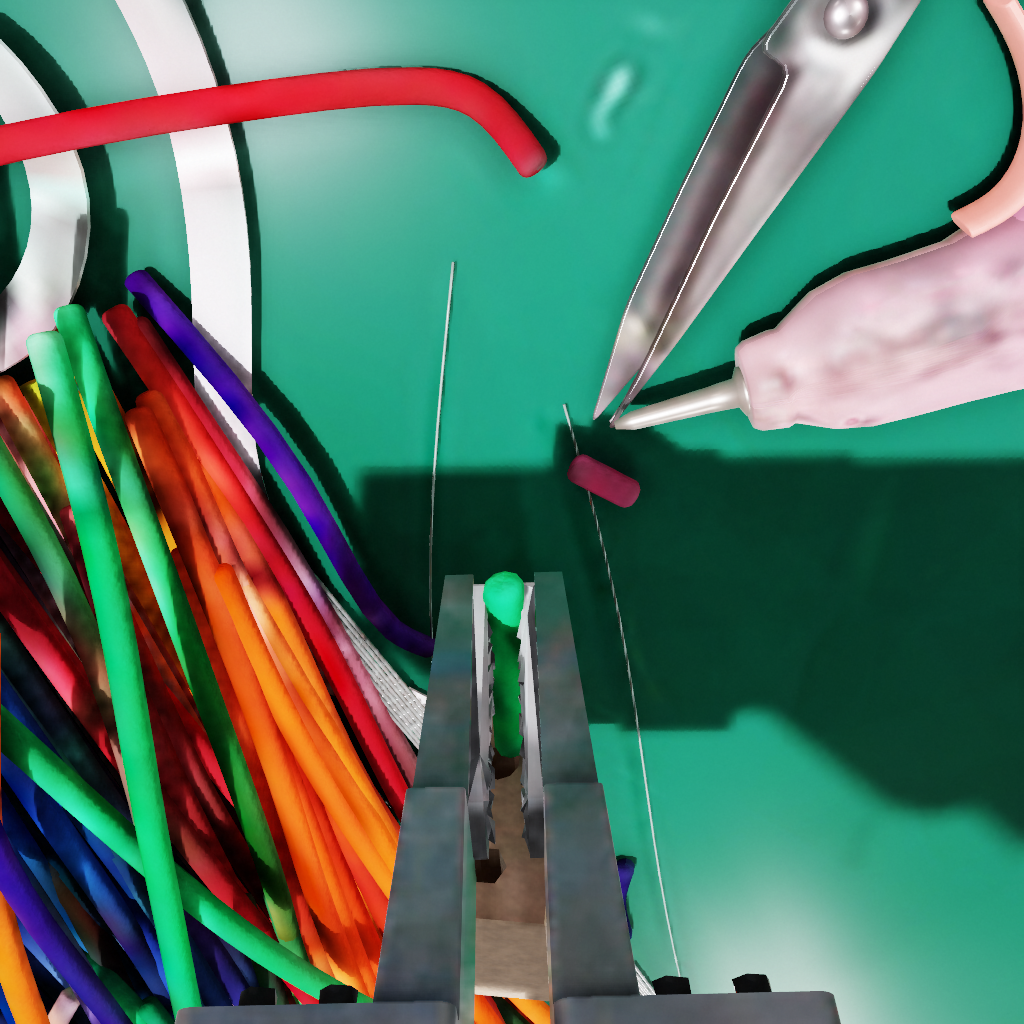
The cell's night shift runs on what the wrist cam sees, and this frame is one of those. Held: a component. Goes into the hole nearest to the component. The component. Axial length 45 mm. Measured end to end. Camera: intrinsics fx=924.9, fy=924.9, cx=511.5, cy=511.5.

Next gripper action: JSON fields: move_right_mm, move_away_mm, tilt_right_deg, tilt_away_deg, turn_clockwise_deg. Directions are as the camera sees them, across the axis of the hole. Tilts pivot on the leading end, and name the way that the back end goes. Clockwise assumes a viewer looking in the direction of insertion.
{"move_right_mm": -2.5, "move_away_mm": -2.2, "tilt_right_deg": -1, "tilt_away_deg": 0, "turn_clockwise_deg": 0}
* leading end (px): (512, 746)
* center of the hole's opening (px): (500, 761)
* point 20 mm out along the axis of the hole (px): (493, 696)
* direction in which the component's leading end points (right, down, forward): [0.03, 0.73, 0.68]
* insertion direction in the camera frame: [0.05, 0.74, 0.68]
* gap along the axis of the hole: 1.1 mm
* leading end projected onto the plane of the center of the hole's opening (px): (512, 750)
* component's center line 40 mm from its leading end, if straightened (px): (500, 602)
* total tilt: 1°
